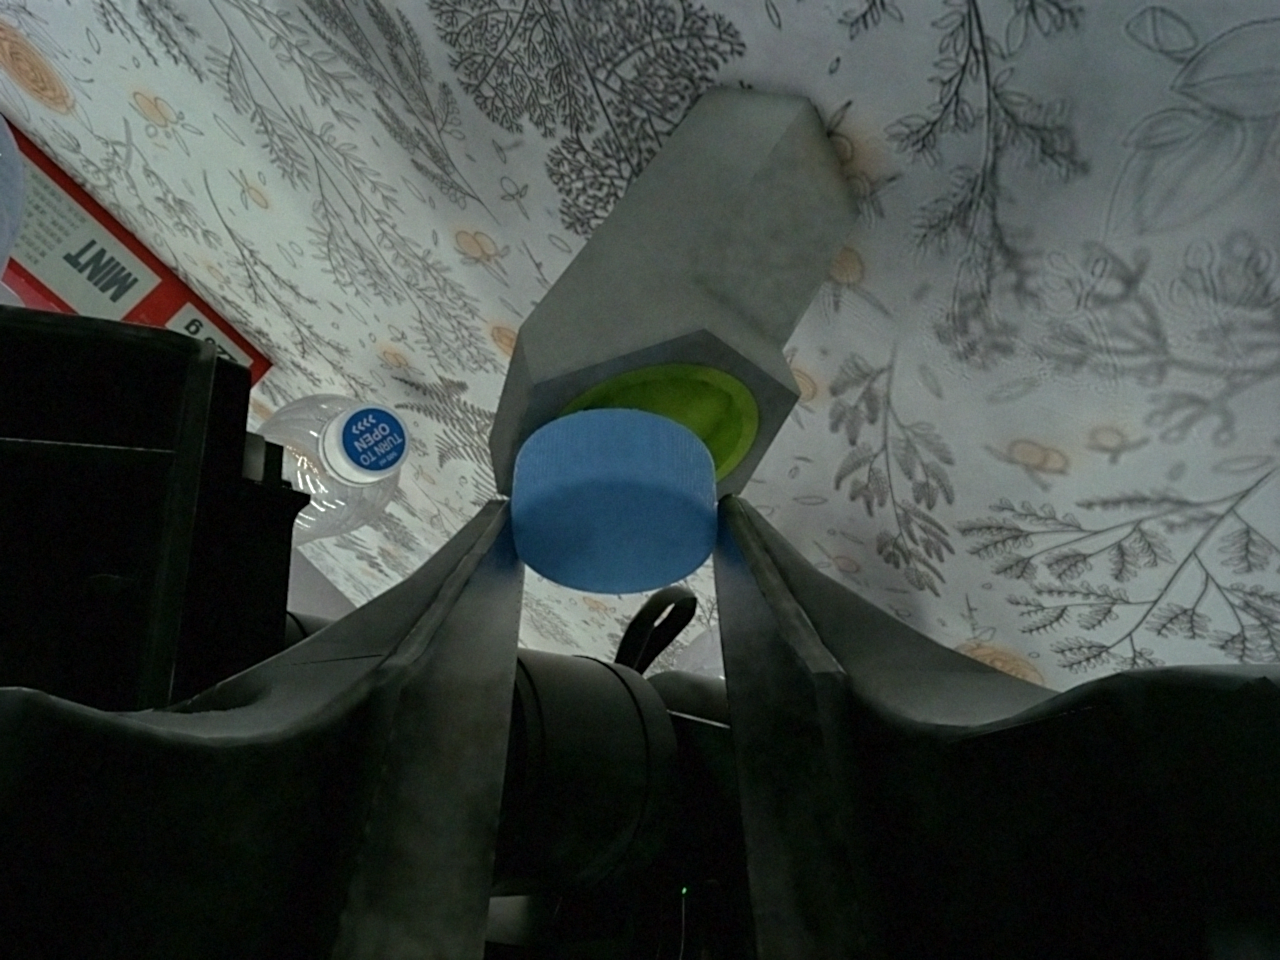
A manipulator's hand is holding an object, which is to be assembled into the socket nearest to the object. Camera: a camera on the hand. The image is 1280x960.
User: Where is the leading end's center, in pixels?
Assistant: [614, 473]
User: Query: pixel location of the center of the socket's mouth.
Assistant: [649, 446]
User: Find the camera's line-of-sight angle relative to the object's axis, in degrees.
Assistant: 51.6°
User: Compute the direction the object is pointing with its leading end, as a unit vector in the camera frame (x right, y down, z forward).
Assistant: [0.00, -0.79, 0.62]
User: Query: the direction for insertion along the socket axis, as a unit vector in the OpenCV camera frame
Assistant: [-0.23, -0.78, 0.58]
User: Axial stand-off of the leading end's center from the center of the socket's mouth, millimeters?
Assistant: 12 mm
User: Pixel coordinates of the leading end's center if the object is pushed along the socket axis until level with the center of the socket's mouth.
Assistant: [600, 421]
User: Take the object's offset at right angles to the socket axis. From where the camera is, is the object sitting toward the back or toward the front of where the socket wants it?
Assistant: front
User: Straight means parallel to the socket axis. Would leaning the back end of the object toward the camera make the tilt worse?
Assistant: Yes
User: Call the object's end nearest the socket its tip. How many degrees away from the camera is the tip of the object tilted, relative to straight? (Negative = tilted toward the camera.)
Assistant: 3.4°
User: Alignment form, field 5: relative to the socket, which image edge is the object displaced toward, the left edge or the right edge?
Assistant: Left edge
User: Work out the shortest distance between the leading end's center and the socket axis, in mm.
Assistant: 13 mm
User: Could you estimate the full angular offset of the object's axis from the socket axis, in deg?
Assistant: 13.3°
